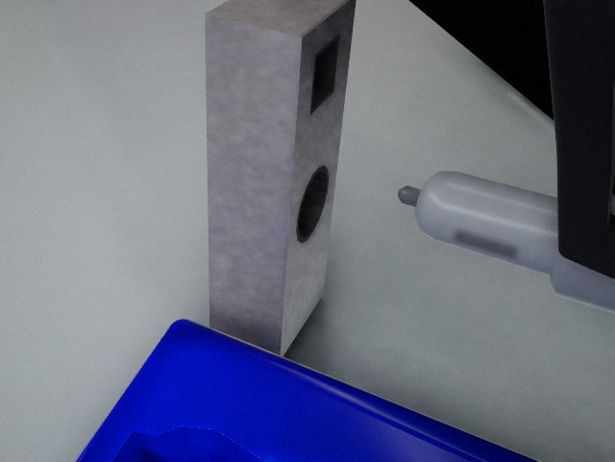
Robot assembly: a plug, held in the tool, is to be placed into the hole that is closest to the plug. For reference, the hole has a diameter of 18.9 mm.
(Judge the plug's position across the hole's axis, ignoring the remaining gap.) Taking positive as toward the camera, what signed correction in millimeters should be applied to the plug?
-2.5 mm

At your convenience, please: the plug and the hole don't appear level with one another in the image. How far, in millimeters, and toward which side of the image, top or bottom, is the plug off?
Toward the top, 9.5 mm
